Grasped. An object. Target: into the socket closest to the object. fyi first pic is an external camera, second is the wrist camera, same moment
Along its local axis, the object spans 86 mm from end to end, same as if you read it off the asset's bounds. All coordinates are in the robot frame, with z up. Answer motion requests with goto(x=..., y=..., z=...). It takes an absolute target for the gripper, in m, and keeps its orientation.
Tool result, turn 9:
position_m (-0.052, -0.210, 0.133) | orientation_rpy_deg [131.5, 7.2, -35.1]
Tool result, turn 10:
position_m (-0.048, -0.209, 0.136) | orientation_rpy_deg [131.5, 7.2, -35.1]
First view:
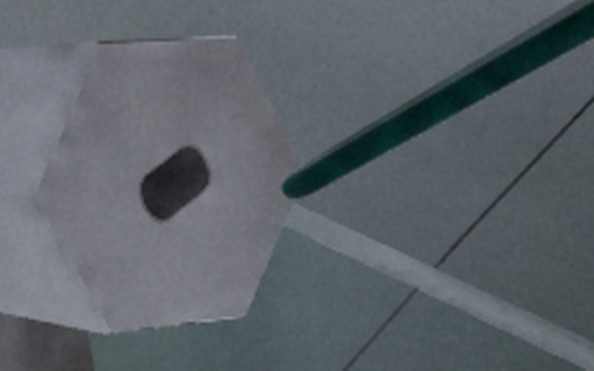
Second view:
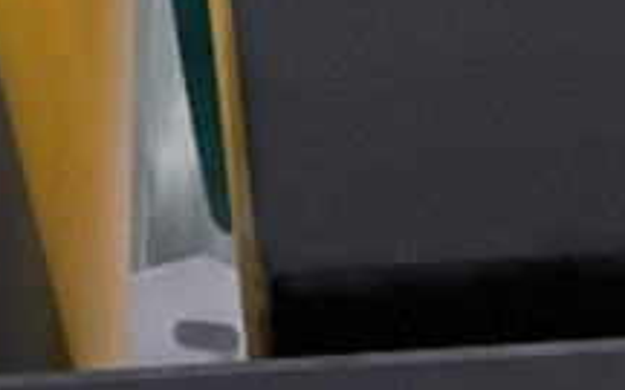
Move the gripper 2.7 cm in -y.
goto(x=-0.048, y=-0.236, z=0.136)
